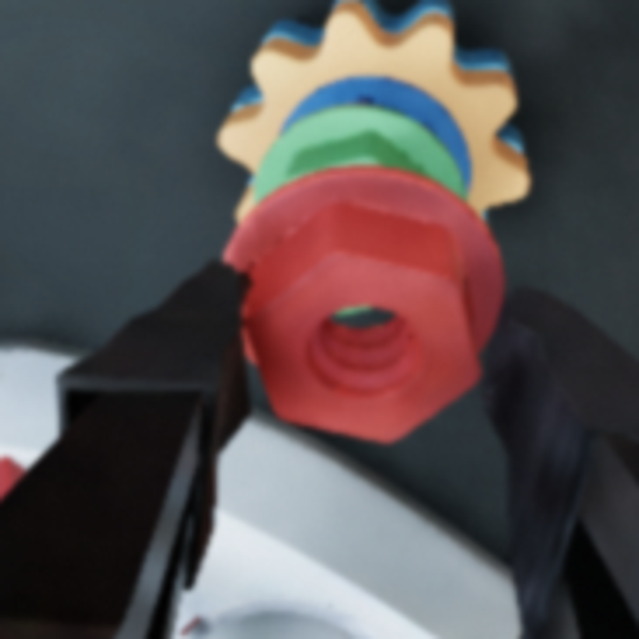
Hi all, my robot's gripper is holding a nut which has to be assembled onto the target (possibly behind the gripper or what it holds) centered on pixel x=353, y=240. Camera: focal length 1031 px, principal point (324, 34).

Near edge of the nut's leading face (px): (387, 164)
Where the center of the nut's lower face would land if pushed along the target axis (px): (377, 193)
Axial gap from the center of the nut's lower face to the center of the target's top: 26.3 mm
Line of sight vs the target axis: 28°

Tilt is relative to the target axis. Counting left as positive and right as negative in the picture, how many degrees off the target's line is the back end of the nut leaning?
-8°

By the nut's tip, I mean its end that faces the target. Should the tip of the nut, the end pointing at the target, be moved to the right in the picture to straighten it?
Yes
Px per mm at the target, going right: 6.7
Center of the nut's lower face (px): (361, 283)

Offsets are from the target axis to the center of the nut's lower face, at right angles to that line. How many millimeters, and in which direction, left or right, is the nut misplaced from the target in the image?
2.2 mm, right
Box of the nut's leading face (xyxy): [221, 162, 501, 393]
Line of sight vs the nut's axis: 37°
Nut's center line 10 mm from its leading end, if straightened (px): (353, 328)

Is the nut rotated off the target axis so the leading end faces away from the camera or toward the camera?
Toward

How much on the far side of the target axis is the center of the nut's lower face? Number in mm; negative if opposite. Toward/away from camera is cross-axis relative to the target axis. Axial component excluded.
-8.3
